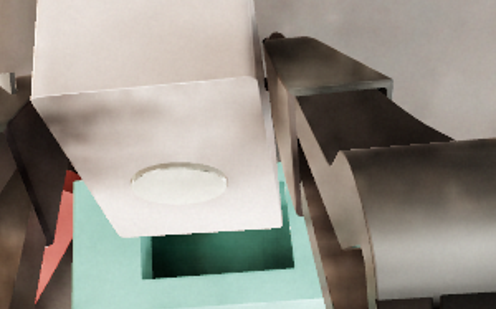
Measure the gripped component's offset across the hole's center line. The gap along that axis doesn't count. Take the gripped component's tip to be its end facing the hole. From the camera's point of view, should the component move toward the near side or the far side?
Toward the near side.

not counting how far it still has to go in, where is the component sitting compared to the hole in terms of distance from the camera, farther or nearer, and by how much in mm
farther, 2.2 mm

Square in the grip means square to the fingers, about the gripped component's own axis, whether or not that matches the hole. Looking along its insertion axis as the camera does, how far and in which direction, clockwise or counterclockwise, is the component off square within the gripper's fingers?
It's 2° clockwise off square in the fingers.

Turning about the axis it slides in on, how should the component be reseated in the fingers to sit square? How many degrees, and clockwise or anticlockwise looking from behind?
2 degrees anticlockwise

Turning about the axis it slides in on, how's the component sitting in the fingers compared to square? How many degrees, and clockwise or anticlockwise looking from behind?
2 degrees clockwise
